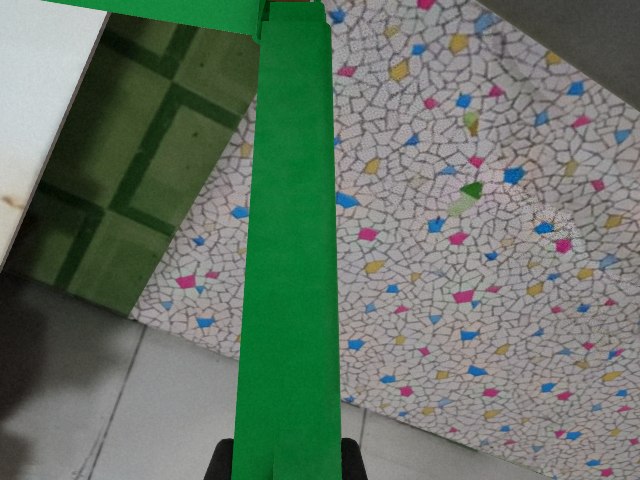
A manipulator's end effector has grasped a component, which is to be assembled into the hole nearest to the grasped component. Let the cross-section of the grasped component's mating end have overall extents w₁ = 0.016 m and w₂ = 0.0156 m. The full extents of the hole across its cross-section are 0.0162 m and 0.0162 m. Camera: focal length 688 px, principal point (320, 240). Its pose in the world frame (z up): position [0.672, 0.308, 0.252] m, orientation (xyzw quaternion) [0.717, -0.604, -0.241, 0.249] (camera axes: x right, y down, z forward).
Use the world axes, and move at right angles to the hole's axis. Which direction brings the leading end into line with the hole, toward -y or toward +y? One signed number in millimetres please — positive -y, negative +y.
-3.9
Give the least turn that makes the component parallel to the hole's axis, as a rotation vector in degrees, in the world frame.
[-5, 13, 0]
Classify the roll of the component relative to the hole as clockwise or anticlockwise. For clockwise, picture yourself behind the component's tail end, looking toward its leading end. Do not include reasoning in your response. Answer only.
anticlockwise
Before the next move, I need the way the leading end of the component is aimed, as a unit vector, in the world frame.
[0.23, 0.09, -0.97]
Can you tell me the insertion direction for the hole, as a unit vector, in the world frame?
[0.00, 0.00, -1.00]
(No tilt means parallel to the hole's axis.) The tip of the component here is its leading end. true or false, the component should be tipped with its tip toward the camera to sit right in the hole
false
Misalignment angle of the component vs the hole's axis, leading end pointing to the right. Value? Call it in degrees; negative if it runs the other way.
-6
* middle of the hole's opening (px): (285, 18)
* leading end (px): (298, 24)
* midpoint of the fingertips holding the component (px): (289, 448)
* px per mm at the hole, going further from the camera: 3.2
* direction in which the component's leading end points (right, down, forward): [-0.01, -0.81, 0.58]
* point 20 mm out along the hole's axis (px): (279, 48)
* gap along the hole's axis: 3.1 mm
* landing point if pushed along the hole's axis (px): (298, 20)
